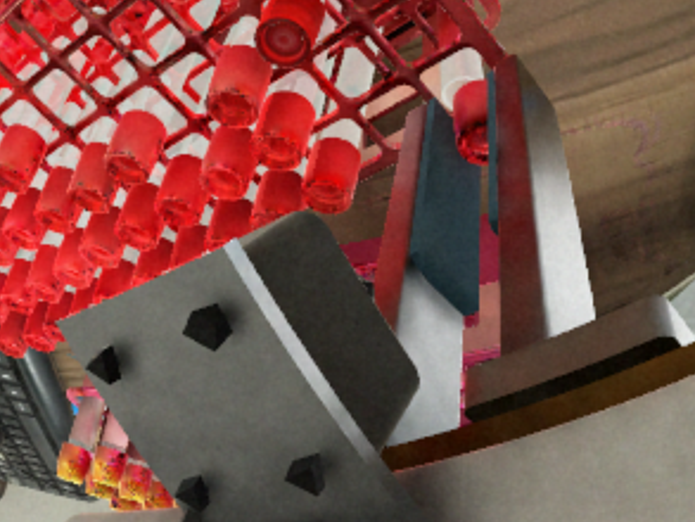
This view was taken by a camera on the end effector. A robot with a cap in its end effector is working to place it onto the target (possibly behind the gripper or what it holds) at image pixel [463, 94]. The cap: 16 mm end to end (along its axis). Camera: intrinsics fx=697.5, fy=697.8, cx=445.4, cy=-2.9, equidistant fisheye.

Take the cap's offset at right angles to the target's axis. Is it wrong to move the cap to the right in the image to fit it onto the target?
Yes
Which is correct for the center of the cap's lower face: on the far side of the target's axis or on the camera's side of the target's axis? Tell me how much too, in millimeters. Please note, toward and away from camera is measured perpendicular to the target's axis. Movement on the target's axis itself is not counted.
far side, 1 mm
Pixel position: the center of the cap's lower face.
(481, 101)
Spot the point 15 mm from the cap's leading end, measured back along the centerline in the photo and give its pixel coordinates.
(485, 141)
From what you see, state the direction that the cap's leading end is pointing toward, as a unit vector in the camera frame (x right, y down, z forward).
[-0.03, -0.51, 0.86]
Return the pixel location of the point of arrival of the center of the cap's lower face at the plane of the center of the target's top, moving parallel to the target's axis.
(480, 95)
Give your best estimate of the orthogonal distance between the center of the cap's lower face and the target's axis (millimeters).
4 mm
